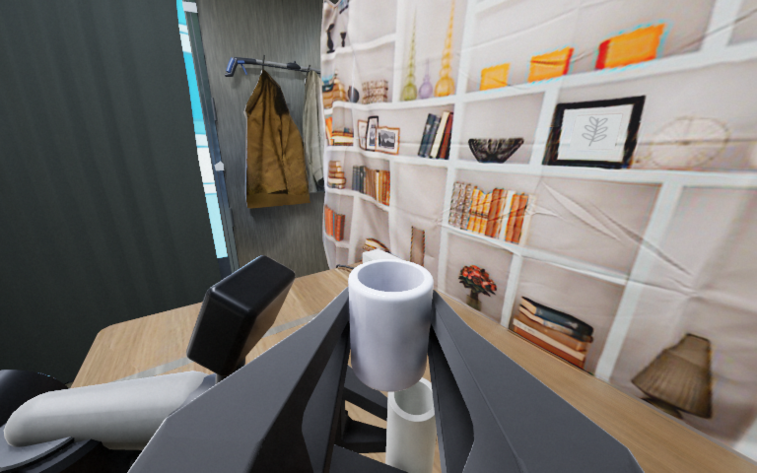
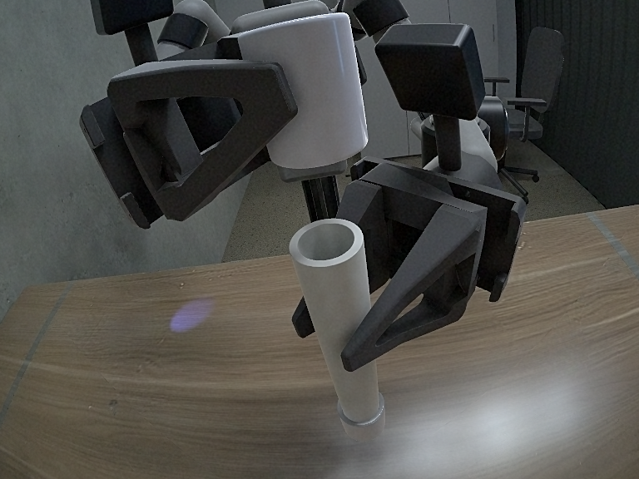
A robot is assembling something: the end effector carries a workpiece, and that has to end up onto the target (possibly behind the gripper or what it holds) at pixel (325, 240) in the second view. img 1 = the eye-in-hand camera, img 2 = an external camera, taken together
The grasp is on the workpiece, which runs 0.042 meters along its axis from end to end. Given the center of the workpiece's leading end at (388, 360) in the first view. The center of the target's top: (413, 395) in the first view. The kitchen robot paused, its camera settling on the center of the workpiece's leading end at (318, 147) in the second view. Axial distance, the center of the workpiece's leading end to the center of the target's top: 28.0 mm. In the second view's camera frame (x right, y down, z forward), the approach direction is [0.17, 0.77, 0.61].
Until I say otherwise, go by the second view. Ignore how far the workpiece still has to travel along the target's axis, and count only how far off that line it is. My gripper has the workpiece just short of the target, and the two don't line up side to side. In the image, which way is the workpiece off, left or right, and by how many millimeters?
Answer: Right, 4.0 mm
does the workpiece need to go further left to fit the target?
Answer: yes
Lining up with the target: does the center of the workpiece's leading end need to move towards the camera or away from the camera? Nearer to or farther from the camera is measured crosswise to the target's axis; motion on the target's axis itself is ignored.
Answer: towards
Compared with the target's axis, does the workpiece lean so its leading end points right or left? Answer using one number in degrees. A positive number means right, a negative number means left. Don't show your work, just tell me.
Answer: 1
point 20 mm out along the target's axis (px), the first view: (416, 363)
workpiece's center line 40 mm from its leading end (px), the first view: (390, 279)
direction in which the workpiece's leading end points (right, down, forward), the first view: [-0.01, 0.95, 0.31]
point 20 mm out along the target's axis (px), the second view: (314, 190)
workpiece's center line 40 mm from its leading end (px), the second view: (293, 28)
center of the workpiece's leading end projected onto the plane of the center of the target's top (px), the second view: (331, 214)
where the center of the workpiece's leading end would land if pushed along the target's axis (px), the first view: (387, 407)
